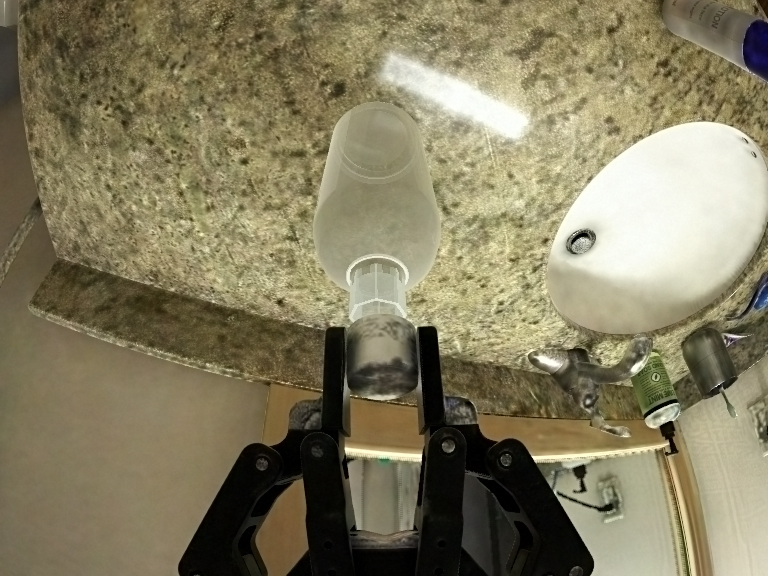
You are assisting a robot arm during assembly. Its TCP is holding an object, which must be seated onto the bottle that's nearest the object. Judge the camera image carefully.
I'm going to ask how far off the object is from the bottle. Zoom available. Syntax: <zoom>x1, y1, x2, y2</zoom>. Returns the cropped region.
<zoom>320, 250, 450, 380</zoom>
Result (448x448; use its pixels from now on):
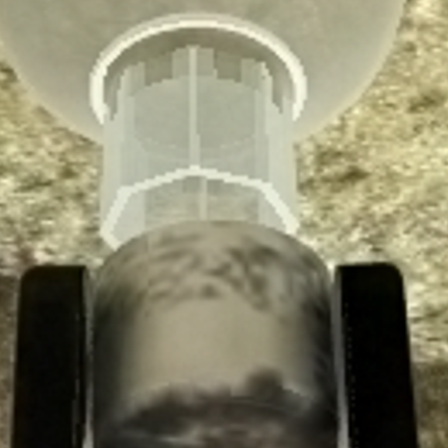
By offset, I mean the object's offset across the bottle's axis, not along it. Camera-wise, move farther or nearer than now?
Nearer
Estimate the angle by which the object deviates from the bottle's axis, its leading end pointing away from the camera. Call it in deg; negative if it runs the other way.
+4.1
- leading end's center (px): (213, 300)
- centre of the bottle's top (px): (198, 230)
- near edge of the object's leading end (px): (212, 219)
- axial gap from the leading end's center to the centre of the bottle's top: 6 mm
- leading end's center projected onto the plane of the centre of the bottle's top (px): (212, 260)
